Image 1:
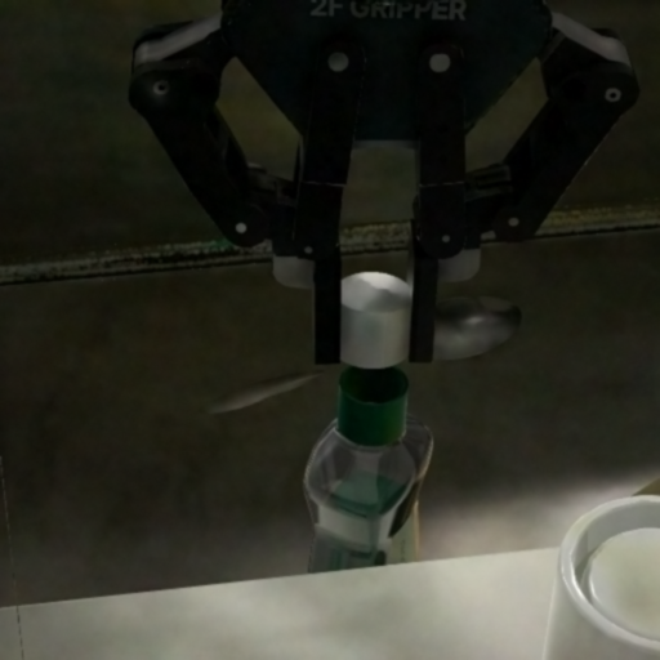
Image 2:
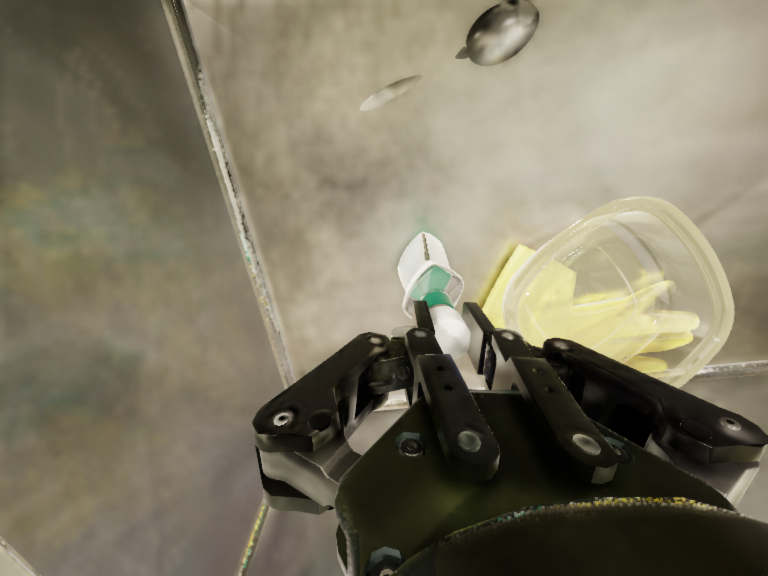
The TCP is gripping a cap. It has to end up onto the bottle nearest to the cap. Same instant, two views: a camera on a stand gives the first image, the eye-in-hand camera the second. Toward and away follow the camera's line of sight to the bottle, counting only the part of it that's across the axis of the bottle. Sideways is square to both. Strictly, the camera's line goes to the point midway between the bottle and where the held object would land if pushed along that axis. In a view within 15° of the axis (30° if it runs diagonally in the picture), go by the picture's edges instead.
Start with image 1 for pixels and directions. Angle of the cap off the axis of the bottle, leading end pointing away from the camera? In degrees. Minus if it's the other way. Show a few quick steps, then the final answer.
If it were straight, the cap would be seen about 50° from end-on
It's seen about 56° from end-on
Its rear end leans 56 - 50 = 6° away from the camera, so its leading end points towards the camera
So: -6
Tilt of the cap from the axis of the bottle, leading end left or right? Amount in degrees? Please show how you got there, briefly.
Leading end at [370, 346]
10 mm back along its center line: [372, 317]
If it were straight, that would be at [372, 319]
The difference has a component of 0.1 px right
At about 3.5 px/mm, that's 0.1 / 3.5 = 0.0 mm
Its rear end leans asin(0.0 / 10) = 0° that way
So: 0°
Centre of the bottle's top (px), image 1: [373, 382]
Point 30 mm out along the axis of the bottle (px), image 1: [378, 302]
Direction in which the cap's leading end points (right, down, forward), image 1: [-0.04, 0.83, 0.55]
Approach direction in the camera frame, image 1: [-0.03, 0.77, 0.64]
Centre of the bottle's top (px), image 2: [440, 317]
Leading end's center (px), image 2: [441, 325]
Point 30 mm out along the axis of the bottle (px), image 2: [450, 346]
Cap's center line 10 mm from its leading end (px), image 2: [445, 333]
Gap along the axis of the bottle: 12.2 mm
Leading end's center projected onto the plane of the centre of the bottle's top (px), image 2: [438, 315]
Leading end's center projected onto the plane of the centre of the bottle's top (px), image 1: [368, 378]
